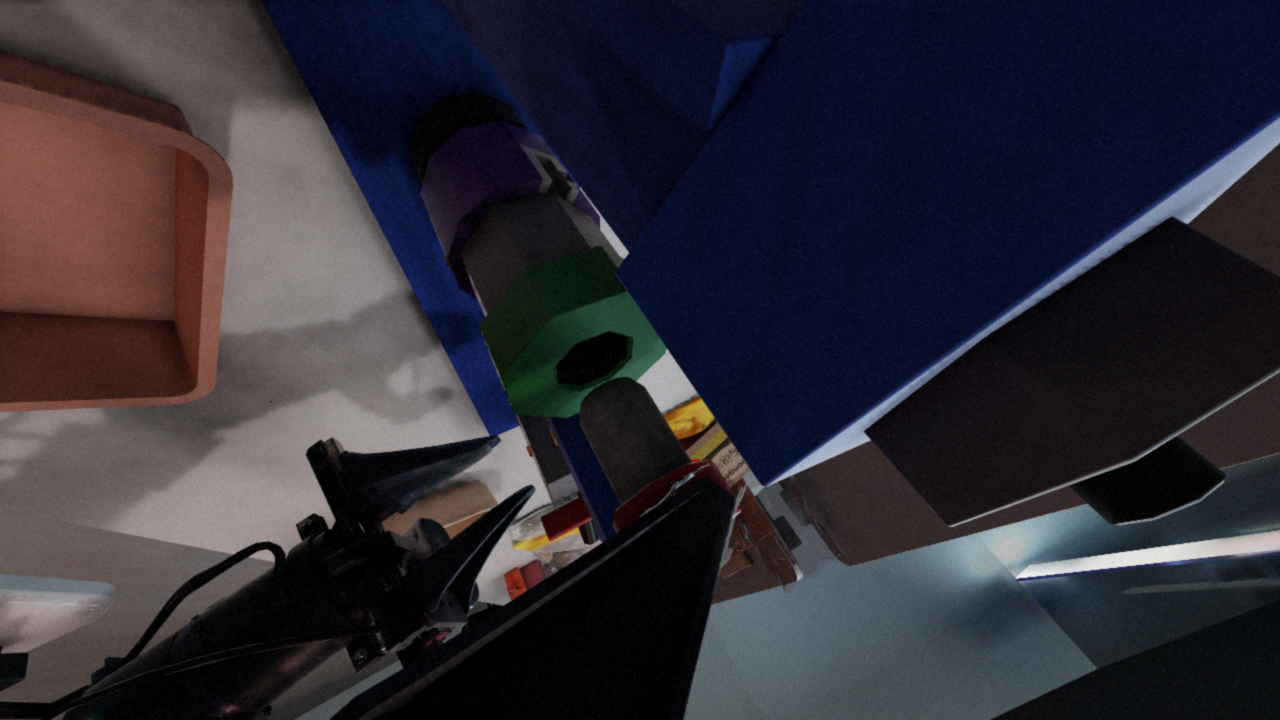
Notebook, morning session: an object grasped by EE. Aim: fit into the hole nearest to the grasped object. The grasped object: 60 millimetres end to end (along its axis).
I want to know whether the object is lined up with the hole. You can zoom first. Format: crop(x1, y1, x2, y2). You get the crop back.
crop(470, 300, 710, 540)
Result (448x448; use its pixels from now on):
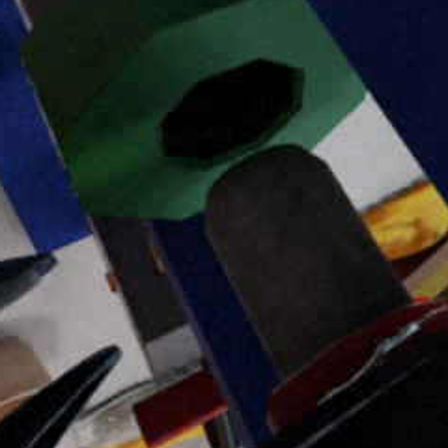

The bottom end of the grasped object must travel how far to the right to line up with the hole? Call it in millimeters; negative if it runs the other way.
2.0

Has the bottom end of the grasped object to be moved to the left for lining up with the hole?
No

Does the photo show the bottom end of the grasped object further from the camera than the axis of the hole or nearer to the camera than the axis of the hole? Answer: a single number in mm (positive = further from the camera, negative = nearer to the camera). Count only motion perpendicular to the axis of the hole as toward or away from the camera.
2.4

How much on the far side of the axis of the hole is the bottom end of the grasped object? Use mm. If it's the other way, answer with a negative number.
2.4
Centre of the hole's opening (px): (232, 115)
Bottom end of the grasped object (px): (256, 179)
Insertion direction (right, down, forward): [-0.48, -0.75, 0.46]
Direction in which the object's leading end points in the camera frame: [-0.48, -0.75, 0.45]
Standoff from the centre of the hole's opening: 12.7 mm
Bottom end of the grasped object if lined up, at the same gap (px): (263, 168)
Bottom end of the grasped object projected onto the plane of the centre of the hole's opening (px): (226, 126)
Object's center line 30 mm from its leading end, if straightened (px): (336, 322)
